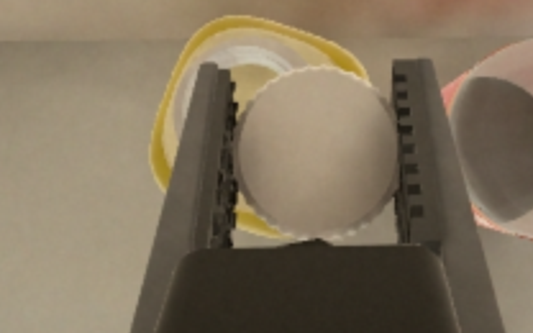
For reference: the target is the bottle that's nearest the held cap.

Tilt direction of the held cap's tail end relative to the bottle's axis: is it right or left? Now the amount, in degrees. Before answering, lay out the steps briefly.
Leading end at [318, 159]
10 mm back along its center line: [318, 152]
If it were straight, that would be at [318, 157]
The difference has a component of 0.5 px left
At about 5.63 px/mm, that's 0.5 / 5.63 = 0.1 mm
Its tail end leans asin(0.1 / 10) = 1° that way, so its leading end points right
=> left, 1°
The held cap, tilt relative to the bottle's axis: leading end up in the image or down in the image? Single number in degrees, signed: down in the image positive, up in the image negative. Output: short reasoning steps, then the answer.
Leading end at [318, 159]
10 mm back along its center line: [318, 152]
If it were straight, that would be at [318, 157]
The difference has a component of 5.1 px up in the image
At about 5.73 px/mm, that's 5.1 / 5.73 = 0.9 mm
Its tail end leans asin(0.9 / 10) = 5° that way, so its leading end points down in the image
=> 5
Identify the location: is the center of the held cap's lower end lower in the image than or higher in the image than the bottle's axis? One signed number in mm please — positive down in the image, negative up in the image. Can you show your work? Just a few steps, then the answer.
Leading end at [318, 159], bottle at [243, 105]
Gap along the axis ≈ 10.6 mm
Pushed straight on, it lands at [318, 160]
Its miss has a component of 54.5 px down in the image
Scale that way ≈ 4.93 px/mm
Offset = 54.5 / 4.93 = 11.1 mm
=> 11.1
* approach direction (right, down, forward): [-0.02, 0.22, 0.98]
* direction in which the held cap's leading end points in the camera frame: [-0.01, 0.31, 0.95]
